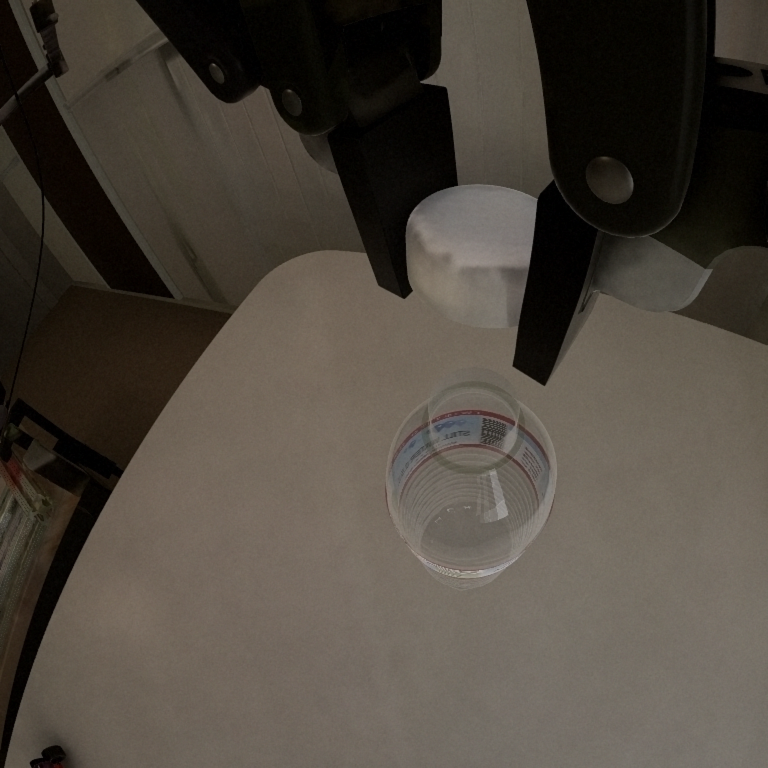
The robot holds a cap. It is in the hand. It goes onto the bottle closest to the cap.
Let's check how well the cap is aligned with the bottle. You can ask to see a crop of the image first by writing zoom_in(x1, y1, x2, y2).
zoom_in(280, 150, 660, 530)
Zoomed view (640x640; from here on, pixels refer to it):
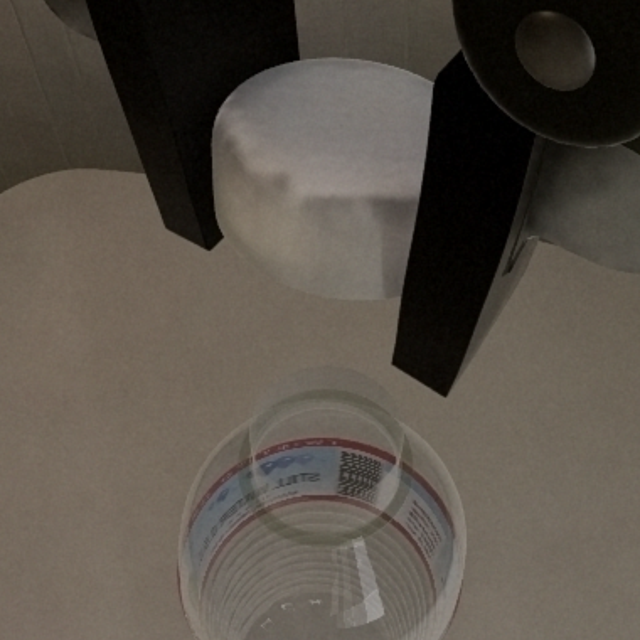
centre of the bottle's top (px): (326, 428)
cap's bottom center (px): (344, 205)
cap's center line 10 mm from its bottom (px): (351, 130)
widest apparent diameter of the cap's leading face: 257 px
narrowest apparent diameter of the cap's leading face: 169 px
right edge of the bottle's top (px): (405, 432)
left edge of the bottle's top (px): (248, 425)
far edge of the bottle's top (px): (329, 365)
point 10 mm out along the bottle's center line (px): (327, 388)
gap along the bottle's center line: 34 mm
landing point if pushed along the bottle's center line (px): (340, 384)
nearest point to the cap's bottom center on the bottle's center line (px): (328, 253)
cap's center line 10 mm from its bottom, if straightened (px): (343, 128)
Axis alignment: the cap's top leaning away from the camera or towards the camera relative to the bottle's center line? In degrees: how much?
2 deg towards
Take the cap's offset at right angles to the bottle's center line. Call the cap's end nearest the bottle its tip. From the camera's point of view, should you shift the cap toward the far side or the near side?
The near side
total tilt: 5 deg
